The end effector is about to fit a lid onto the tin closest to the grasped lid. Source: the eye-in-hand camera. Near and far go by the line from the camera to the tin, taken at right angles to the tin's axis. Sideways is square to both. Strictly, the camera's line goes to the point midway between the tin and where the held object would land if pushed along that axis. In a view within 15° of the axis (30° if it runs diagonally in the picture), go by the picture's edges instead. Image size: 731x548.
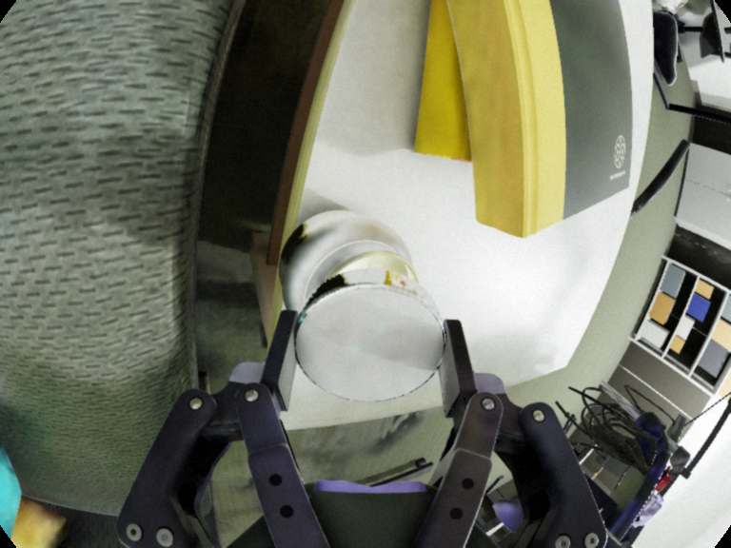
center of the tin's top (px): [371, 308]

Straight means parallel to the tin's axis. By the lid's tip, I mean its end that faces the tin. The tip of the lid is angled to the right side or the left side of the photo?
It is angled to the right side.

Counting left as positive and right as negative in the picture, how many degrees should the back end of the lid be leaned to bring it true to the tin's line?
-21°

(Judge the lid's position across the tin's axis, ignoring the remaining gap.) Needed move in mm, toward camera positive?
-5.4 mm

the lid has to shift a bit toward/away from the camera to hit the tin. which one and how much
away, 5.4 mm

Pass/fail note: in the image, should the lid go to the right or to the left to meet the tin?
To the right

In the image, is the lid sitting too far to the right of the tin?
No
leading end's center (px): [369, 333]
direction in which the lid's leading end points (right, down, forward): [0.01, -0.44, 0.90]
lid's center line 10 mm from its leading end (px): [369, 347]
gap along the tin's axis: 19.4 mm
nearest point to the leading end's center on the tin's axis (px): [388, 329]
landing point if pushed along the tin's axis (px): [353, 311]
